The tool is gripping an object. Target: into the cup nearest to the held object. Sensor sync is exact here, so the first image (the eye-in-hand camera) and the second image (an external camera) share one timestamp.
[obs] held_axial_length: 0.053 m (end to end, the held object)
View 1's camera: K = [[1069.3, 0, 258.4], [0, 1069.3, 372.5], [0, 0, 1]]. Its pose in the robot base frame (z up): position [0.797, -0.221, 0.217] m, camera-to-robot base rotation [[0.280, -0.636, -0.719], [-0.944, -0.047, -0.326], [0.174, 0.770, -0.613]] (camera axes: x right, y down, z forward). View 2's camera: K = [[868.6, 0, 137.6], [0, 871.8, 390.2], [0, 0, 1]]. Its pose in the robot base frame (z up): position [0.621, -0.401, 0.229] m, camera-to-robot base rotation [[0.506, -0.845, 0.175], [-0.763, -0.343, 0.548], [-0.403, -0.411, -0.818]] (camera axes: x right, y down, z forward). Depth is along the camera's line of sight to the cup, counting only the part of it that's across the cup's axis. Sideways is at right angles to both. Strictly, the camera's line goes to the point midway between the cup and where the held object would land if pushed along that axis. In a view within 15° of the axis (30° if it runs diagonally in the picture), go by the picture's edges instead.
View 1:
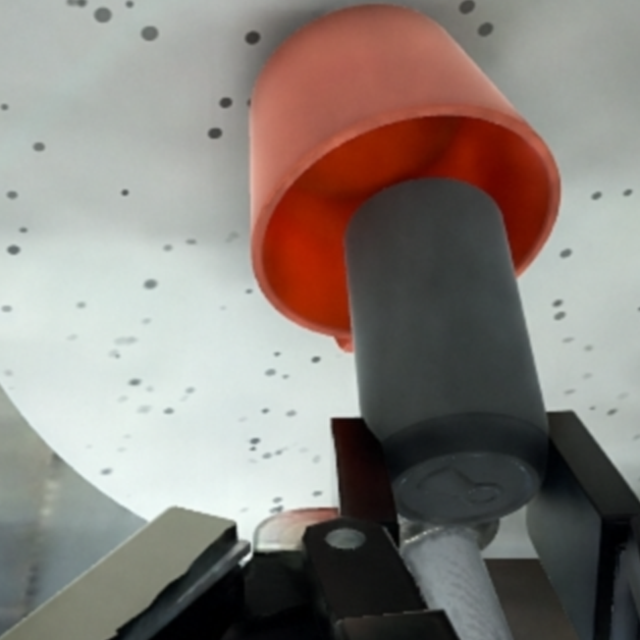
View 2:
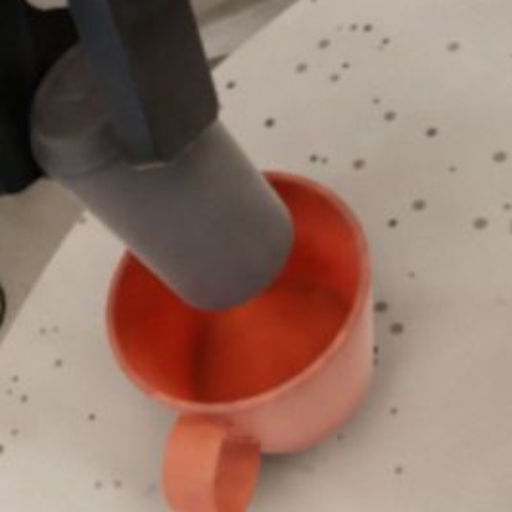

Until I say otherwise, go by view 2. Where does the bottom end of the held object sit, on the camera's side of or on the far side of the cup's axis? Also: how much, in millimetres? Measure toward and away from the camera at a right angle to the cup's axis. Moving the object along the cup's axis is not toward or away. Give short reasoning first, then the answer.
View 2: leading end at (234, 254), cup at (229, 284)
View 1: leading end at (421, 228), cup at (407, 236)
Let g be the gap along the axis, d the offset away from view 2's camera, and s the offset to the right in view 2
s ≈ 4.1 mm
In view 2 it looks 4.5 mm out along the axis: 0.6 g + 0.8 d - 0.01 s = 4.5
In view 1 it looks -0.5 mm out along the axis: 0.74 g - 0.64 d - 0.22 s = -0.5
Solving: g = 3.3 mm, d = 3.2 mm
Answer: 3.2 mm to the far side

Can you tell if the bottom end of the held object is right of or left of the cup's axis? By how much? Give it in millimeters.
4.1 mm right

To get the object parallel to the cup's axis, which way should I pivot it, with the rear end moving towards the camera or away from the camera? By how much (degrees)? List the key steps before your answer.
If it were straight, the object would be seen about 38° from end-on
It's seen about 43° from end-on
Its rear end leans 43 - 38 = 5° away from the camera, so its leading end points towards the camera
Answer: 5° towards
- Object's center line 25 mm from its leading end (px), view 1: (439, 340)
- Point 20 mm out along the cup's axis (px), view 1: (437, 318)
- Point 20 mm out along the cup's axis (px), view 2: (195, 230)
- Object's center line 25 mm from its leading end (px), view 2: (173, 186)
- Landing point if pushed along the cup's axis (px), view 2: (239, 263)
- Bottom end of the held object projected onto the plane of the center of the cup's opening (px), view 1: (416, 215)

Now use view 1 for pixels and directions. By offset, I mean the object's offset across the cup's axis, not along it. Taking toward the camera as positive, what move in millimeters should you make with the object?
-4.3 mm

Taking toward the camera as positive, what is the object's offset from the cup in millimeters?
4.3 mm
